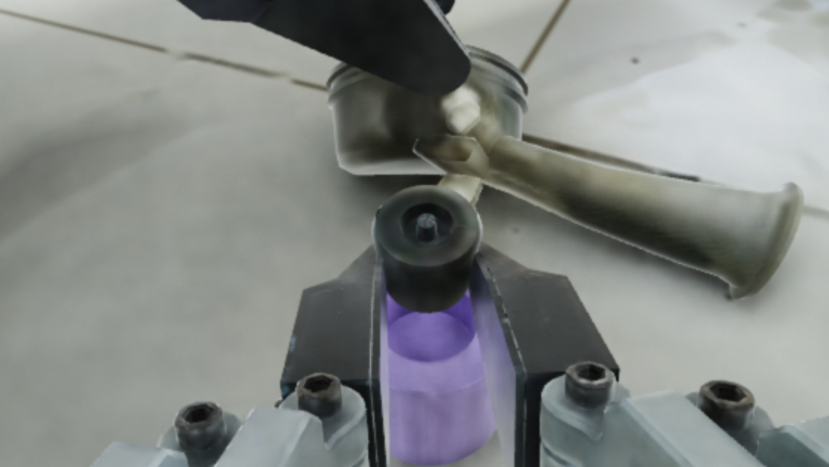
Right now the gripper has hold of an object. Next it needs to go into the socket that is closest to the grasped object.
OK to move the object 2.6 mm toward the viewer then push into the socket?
Not yet. That move goes the wrong way. Tilt the object's top 7 deg away from the viewer, pivoting on its lower end. Shift the object 2.6 mm away from the viewer. Then guide it straight in.
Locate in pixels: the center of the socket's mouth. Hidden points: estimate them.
[426, 318]
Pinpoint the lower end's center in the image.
[426, 279]
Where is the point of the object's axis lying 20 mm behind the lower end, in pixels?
[426, 219]
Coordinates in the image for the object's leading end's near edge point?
[427, 317]
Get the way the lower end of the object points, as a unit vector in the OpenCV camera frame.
[0.07, 0.57, 0.82]
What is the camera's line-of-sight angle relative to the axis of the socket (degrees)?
37 deg
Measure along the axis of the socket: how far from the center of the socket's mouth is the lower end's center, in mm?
17.1 mm
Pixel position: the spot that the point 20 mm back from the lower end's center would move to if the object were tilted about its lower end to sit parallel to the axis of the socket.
[425, 210]
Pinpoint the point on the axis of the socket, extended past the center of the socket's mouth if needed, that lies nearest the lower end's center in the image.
[425, 270]
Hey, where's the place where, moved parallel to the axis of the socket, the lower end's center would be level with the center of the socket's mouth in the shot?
[427, 328]
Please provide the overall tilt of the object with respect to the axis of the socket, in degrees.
7 deg
